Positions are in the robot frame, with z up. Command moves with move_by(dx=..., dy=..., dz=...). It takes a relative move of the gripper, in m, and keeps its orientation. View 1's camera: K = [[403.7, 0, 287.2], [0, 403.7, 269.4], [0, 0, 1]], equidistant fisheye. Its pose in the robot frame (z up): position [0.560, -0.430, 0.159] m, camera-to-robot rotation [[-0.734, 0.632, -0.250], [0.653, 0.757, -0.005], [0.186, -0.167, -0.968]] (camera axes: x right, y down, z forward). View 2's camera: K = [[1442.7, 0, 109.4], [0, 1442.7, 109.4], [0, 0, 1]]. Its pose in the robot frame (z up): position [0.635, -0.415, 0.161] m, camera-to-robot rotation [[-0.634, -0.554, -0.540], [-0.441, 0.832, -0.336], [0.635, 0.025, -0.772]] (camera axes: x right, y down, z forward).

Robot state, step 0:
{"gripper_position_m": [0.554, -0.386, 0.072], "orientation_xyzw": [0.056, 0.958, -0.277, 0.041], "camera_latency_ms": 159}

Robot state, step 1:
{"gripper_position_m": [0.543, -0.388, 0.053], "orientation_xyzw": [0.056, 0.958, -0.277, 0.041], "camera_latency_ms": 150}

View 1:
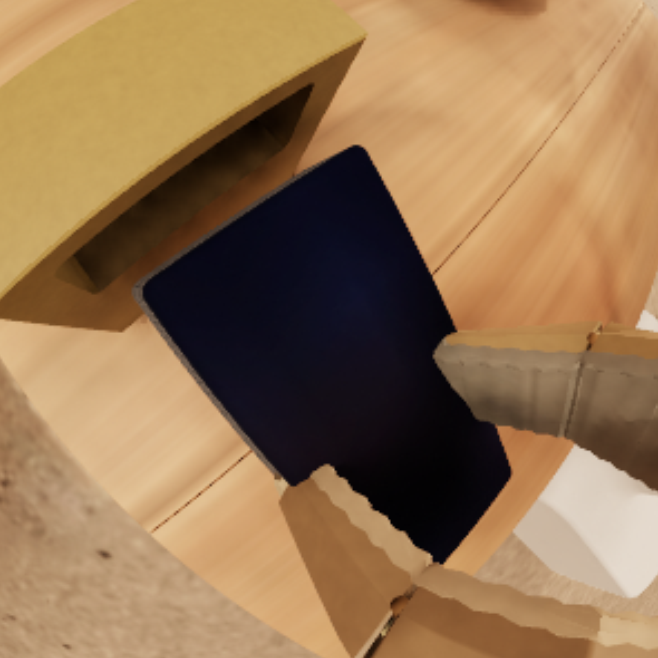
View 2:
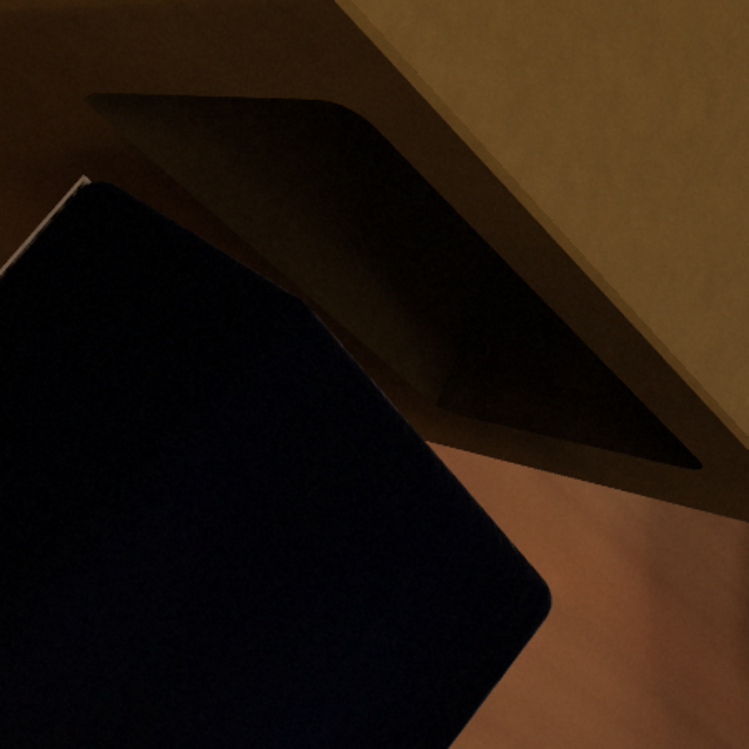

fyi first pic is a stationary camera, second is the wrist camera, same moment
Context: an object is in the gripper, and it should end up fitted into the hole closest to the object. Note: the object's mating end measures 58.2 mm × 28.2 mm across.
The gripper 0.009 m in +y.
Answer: move_by(dx=0.000, dy=0.009, dz=0.000)

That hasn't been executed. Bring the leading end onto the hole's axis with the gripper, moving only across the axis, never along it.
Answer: move_by(dx=0.007, dy=0.000, dz=0.008)
